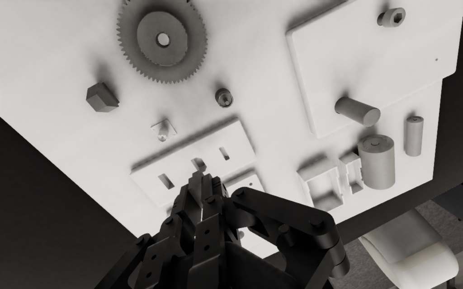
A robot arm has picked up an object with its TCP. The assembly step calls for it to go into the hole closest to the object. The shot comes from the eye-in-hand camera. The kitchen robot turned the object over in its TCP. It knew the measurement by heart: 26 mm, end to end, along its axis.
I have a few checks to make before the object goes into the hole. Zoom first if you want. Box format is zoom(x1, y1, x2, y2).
zoom(150, 120, 250, 220)
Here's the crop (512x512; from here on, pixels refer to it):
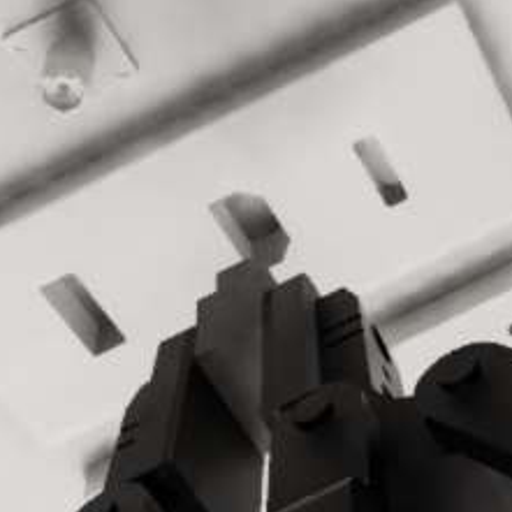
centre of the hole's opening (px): [253, 230]
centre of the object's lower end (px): [260, 299]
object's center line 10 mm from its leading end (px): [261, 331]
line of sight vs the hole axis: 33°
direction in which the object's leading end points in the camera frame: [-0.16, -0.38, 0.91]
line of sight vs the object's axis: 32°
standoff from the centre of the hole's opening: 24.7 mm
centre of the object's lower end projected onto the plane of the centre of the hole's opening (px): [253, 222]

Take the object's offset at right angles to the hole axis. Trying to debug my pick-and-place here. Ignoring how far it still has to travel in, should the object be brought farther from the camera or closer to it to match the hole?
Farther

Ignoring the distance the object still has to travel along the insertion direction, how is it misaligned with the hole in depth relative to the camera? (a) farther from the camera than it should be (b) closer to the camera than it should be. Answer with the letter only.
b

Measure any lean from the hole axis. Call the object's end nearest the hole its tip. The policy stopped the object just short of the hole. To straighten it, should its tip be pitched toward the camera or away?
Its tip should be pitched toward the camera.
